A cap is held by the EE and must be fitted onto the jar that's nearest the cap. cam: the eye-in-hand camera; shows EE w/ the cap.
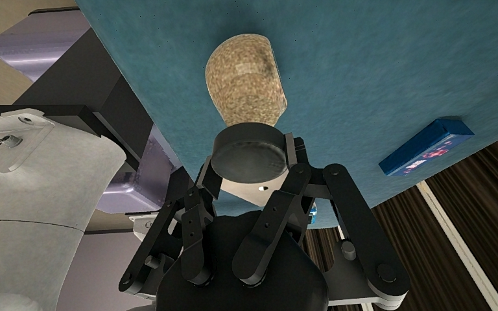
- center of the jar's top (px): x=251, y=117
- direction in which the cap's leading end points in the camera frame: [-0.01, -0.81, 0.58]
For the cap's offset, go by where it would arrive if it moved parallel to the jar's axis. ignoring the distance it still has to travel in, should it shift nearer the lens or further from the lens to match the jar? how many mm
nearer the lens, 4.5 mm
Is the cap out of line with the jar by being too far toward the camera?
No
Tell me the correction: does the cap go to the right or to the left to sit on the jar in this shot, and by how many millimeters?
To the right, 2.8 millimeters
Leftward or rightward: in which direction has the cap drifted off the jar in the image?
Leftward
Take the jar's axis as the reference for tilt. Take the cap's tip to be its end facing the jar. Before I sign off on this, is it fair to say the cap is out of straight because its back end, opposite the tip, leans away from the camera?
No
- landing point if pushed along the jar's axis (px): x=248, y=121
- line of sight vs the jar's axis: 45 degrees
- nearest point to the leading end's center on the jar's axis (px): x=253, y=145
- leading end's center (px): x=250, y=148
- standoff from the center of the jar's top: 34.0 mm
